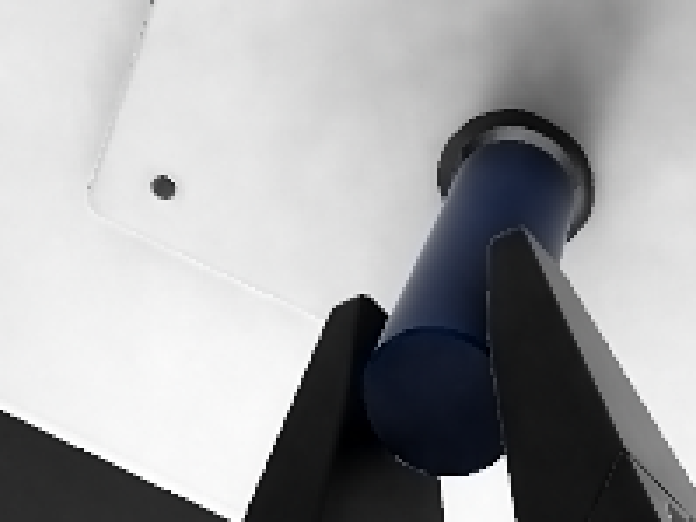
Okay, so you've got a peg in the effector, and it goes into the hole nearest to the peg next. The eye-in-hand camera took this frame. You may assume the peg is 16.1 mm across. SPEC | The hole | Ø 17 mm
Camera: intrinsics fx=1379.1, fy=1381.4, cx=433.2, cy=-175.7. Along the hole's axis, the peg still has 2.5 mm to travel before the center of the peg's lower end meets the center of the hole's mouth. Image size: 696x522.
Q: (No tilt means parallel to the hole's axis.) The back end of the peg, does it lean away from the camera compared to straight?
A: No
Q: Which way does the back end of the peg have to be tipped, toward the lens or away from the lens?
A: Away from the lens
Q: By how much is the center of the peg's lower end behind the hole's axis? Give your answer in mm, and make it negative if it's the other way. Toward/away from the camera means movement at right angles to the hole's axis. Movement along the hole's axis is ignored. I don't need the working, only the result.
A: 0
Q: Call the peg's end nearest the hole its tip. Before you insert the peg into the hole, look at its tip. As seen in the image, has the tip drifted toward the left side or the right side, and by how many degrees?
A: The right side, 2 degrees
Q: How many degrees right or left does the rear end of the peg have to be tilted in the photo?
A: 2° right.
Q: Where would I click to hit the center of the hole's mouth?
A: [515, 184]
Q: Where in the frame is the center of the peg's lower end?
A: [514, 196]
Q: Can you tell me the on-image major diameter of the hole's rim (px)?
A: 129 px
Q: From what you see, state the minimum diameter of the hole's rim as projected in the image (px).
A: 112 px
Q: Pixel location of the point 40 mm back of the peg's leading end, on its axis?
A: [456, 355]
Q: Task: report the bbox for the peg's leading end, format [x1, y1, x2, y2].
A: [455, 138, 574, 253]
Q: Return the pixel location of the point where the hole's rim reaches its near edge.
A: [530, 129]
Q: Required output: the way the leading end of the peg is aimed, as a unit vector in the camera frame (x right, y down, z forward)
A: [0.21, -0.16, 0.97]
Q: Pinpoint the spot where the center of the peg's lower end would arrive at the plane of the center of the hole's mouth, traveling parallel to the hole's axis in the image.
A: [516, 186]
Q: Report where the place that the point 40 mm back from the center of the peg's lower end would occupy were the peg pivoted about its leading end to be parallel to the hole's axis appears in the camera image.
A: [460, 387]
